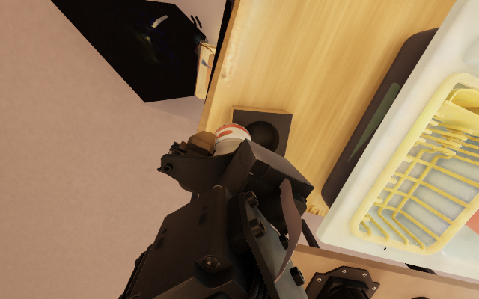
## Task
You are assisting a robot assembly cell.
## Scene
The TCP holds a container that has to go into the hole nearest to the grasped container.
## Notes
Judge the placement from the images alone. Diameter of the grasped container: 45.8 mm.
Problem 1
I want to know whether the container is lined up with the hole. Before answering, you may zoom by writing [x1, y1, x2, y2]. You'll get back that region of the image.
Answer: [150, 80, 290, 220]
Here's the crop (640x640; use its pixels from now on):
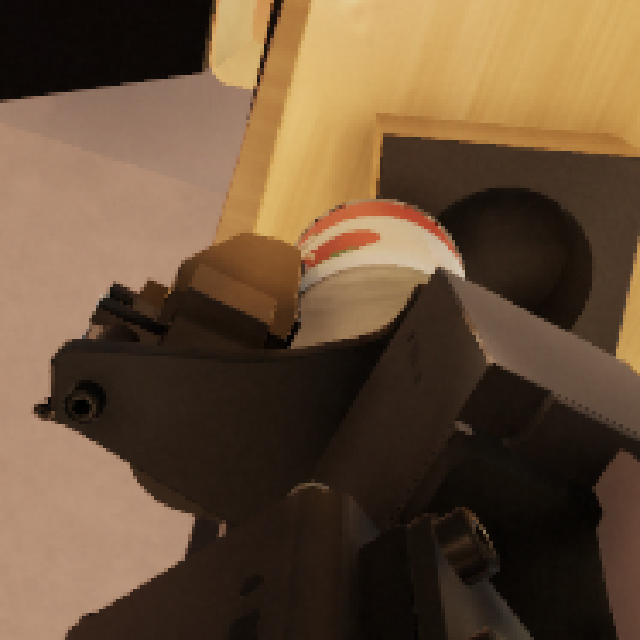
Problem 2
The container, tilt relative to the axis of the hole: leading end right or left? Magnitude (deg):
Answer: 1 degree right
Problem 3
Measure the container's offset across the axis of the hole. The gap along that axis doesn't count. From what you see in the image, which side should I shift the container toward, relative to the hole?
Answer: The right
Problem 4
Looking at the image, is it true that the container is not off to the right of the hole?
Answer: Yes
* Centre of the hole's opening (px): (502, 278)
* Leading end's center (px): (375, 286)
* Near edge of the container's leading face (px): (345, 201)
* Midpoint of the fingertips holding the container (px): (377, 355)
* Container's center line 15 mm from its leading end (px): (376, 305)
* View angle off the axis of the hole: 21 degrees
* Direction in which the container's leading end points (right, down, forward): [-0.05, -0.35, 0.94]
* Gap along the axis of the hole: 2.1 mm
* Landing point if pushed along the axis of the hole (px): (374, 283)
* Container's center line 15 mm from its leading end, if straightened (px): (377, 306)
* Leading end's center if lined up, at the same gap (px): (503, 280)
